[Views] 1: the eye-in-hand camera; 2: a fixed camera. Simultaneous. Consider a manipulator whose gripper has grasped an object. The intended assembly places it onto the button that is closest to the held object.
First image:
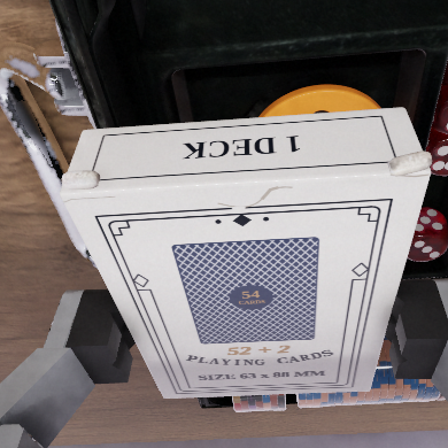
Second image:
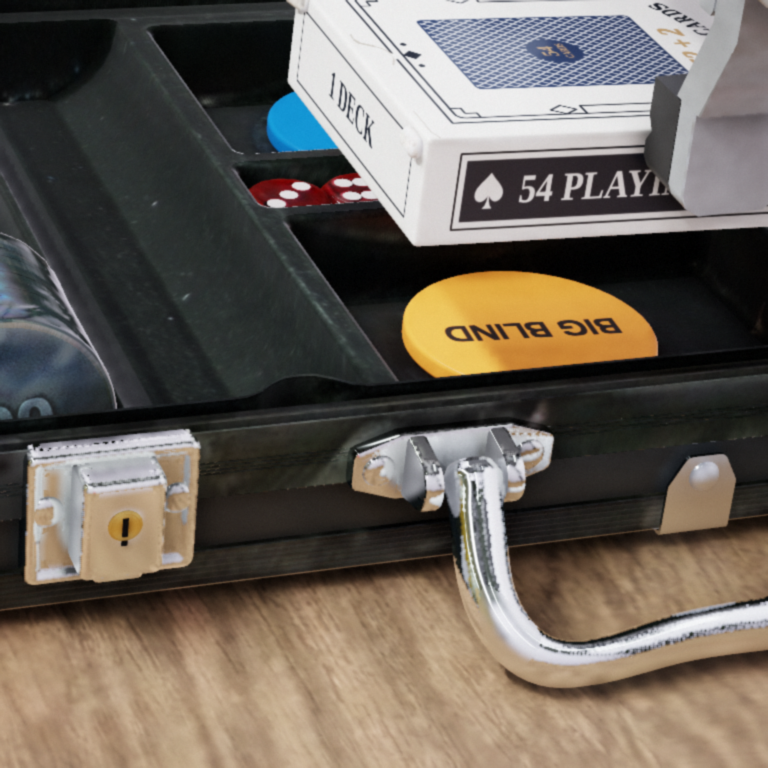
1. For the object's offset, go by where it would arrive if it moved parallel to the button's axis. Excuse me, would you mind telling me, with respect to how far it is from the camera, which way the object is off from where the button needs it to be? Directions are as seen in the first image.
Too near the camera
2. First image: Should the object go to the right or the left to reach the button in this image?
The right
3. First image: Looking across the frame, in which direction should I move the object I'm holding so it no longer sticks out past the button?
To the right.
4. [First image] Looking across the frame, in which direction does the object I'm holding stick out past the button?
To the left.
